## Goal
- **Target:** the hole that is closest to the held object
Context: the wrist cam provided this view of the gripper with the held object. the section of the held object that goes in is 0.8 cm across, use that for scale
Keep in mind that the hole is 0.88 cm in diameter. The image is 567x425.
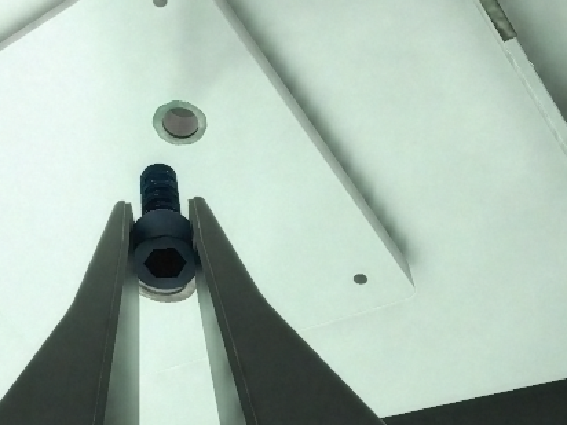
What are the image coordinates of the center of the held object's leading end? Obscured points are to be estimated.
(158, 177)

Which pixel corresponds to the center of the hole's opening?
(180, 123)

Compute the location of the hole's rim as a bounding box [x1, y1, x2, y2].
[162, 107, 198, 138]

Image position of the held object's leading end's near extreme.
(161, 162)

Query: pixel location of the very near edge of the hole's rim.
(183, 107)

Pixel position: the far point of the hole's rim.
(177, 138)

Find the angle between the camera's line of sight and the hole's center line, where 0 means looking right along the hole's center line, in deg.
32

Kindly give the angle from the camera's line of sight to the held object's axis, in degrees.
33

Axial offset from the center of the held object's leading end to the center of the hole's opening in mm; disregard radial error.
20.1 mm

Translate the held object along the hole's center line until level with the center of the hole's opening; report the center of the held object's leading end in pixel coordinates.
(168, 129)

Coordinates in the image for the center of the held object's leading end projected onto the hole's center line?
(171, 171)

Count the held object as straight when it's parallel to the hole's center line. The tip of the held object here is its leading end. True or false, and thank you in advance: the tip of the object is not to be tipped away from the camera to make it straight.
True

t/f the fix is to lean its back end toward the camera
false

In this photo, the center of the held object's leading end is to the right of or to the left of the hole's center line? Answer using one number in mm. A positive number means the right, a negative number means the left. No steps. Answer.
-2.5

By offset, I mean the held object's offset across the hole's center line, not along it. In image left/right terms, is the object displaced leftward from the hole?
Yes

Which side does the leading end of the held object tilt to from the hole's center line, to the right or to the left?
Left

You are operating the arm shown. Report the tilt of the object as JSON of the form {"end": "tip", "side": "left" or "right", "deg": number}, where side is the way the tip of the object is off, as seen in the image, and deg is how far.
{"end": "tip", "side": "left", "deg": 9}
